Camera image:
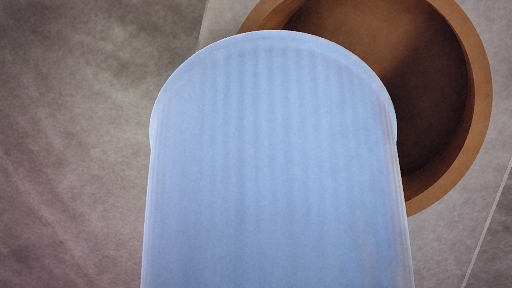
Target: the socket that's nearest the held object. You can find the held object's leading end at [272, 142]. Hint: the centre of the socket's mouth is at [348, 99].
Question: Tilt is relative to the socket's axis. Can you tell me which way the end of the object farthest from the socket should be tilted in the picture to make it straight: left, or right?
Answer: Left

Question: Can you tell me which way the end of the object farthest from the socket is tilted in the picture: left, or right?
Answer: Right

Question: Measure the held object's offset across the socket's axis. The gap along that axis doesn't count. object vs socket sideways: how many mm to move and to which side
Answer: 22.5 mm, right

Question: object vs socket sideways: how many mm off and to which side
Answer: 22.5 mm, left

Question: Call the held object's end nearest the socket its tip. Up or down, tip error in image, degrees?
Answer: Up 23°

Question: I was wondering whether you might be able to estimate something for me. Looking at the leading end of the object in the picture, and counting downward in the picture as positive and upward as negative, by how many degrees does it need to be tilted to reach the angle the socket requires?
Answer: +23°

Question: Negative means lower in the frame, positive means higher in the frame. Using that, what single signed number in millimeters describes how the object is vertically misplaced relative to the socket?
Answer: -12.8 mm

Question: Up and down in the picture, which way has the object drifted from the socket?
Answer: Down

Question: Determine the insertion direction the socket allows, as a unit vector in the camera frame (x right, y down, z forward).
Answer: [0.29, -0.21, 0.93]

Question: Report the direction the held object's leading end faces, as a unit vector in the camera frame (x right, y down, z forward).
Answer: [0.01, -0.59, 0.81]

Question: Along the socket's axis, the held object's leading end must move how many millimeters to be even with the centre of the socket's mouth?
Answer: Unclear when looking along the axis: probably 14 to 36 mm. A side view would settle it.

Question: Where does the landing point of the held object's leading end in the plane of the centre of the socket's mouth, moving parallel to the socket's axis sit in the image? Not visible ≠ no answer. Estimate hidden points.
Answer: [287, 131]
